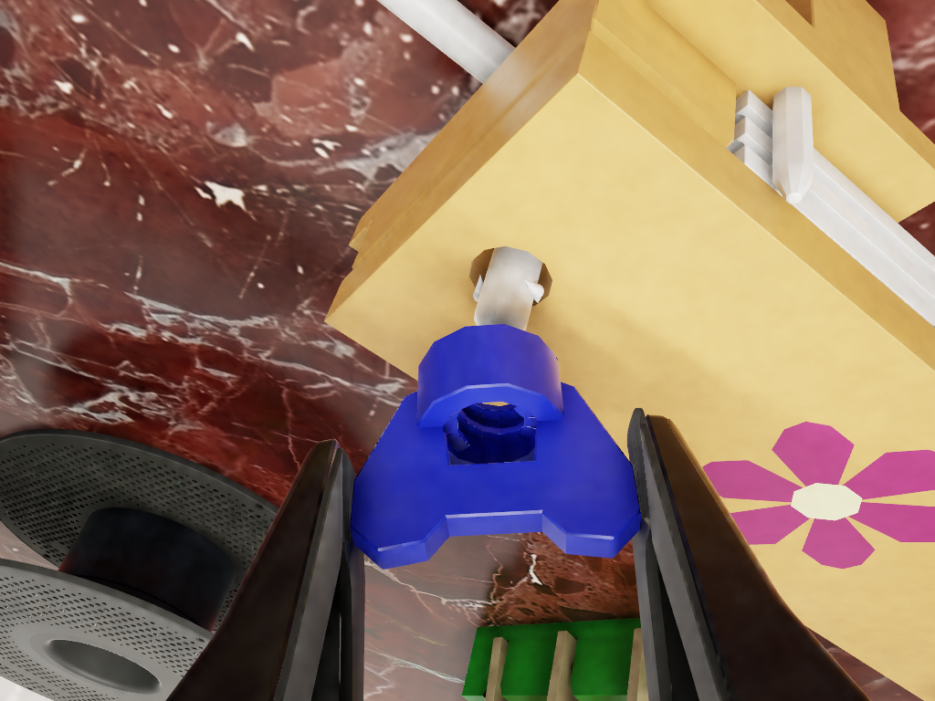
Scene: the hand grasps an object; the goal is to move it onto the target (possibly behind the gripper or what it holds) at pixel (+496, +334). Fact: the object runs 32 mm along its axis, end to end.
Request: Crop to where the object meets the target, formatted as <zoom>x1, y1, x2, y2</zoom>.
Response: <zoom>360, 200, 680, 520</zoom>
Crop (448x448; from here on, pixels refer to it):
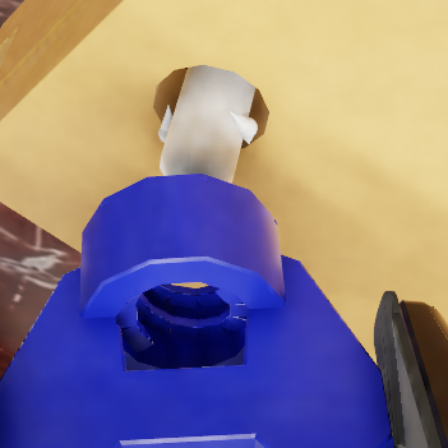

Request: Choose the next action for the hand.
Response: Tilt the object's back end 12.8 degrees left and 5.4 degrees to the far side, pivoting on its leading end. Shift the object 4.7 mm to the far side. Then slide it straight on.
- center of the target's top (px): [191, 188]
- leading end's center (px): [180, 240]
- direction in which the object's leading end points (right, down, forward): [-0.01, -0.72, 0.70]
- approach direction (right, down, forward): [0.22, -0.74, 0.64]
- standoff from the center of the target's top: 11.9 mm
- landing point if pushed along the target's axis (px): [201, 162]
